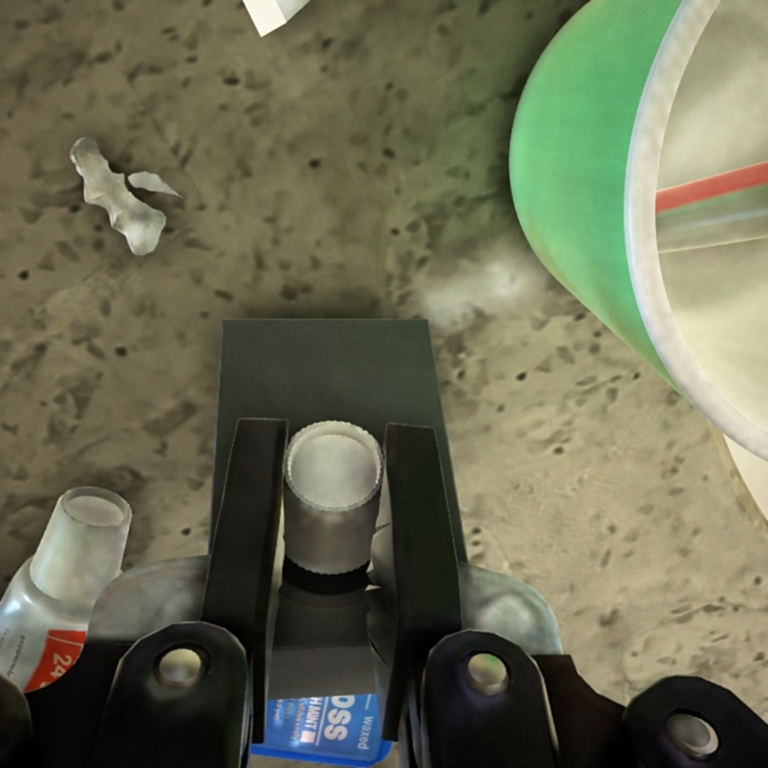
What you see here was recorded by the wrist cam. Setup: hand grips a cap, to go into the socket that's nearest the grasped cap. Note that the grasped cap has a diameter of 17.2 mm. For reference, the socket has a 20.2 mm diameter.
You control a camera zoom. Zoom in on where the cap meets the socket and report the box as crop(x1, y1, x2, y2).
crop(200, 330, 470, 600)
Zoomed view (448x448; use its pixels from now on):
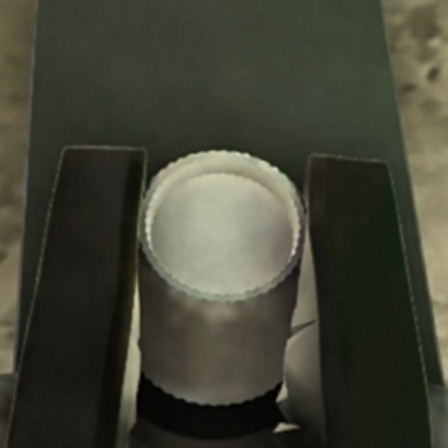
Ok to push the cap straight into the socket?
No. Swing the cap's back end 3 deg further from the camera, pivoting on its leading end. Then slide it straight in.
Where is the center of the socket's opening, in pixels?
(213,339)
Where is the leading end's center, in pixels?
(216,320)
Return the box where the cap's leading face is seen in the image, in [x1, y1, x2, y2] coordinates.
[121, 238, 308, 408]
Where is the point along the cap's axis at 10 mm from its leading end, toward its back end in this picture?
(220,268)
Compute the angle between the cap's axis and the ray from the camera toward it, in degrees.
26
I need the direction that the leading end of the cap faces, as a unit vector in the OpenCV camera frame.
[-0.09, 0.59, 0.80]
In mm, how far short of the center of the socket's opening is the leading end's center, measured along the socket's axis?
3 mm
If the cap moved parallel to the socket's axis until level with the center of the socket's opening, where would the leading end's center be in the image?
(215,336)
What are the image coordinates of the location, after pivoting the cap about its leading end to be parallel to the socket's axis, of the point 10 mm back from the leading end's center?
(220,262)
